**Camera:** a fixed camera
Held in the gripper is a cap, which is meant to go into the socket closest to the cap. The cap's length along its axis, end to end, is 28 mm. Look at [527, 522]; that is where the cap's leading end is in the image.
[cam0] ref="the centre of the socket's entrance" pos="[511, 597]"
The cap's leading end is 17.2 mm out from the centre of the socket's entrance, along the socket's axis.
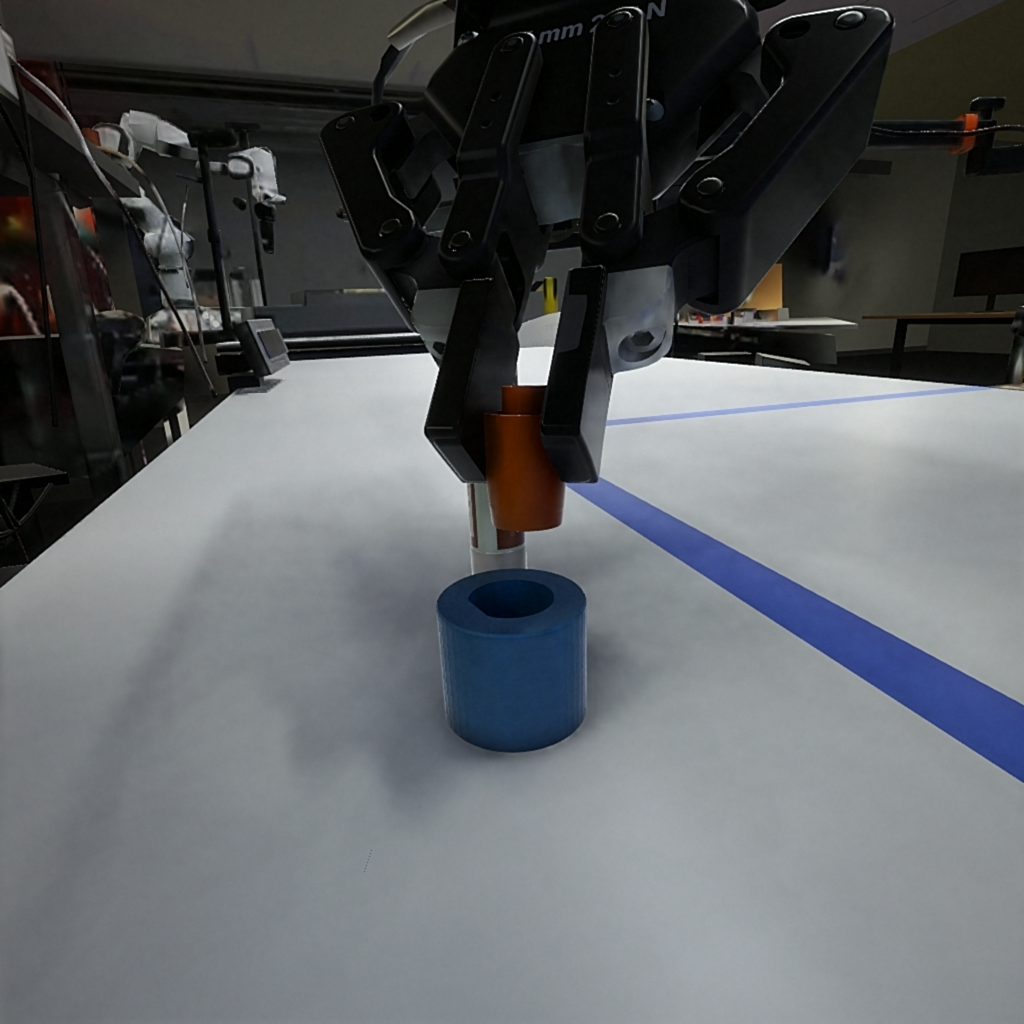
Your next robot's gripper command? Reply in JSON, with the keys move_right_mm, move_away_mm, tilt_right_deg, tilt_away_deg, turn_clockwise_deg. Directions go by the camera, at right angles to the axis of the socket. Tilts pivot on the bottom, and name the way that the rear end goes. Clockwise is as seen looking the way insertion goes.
{"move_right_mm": -4.1, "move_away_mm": 0.2, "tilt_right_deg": -1, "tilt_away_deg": -5, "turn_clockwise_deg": 0}
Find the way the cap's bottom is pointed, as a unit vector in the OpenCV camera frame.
[0.03, 0.97, 0.23]
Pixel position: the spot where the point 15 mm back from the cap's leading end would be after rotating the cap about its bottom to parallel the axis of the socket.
[524, 453]
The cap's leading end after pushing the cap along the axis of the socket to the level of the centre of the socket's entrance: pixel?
[529, 597]
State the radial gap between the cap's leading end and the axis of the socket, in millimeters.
4.1
